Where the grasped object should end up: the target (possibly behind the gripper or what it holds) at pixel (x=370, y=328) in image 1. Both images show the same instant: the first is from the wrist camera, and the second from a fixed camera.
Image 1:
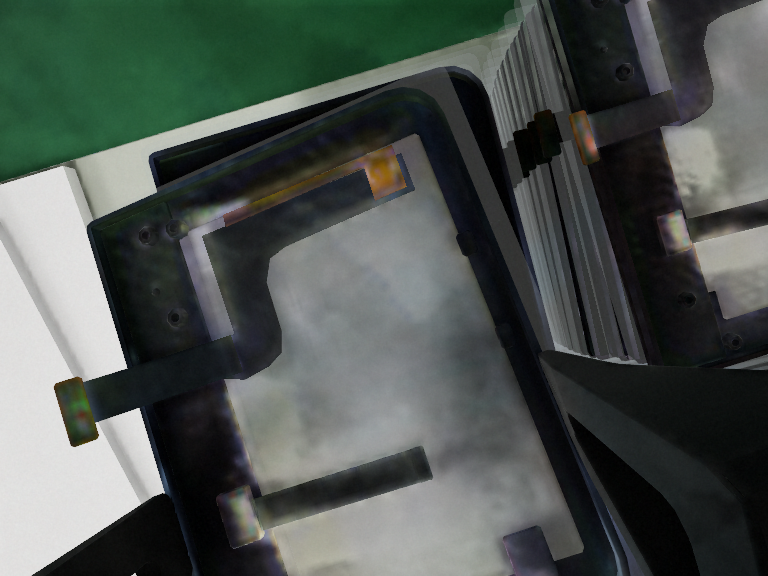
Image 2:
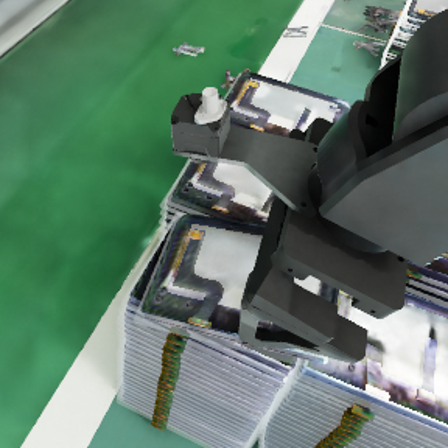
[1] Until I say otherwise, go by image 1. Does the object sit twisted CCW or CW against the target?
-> It sits twisted 6° CCW.

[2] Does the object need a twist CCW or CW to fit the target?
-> It needs a 6° twist CW.

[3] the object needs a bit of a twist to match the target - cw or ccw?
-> cw

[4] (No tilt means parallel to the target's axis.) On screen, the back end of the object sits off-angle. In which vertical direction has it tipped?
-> Up

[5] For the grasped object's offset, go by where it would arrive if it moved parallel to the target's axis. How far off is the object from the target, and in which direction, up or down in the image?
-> 12.8 mm down

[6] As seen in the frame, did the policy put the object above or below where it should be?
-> Below

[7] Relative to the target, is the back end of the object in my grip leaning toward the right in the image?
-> No

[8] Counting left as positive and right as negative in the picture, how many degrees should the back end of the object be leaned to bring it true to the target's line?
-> -7°

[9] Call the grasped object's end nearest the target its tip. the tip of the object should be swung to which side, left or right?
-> left

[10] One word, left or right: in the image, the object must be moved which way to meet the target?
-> right

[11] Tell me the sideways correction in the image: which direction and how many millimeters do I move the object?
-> Right, 5.0 mm

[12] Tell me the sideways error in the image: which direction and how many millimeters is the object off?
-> Left, 5.0 mm
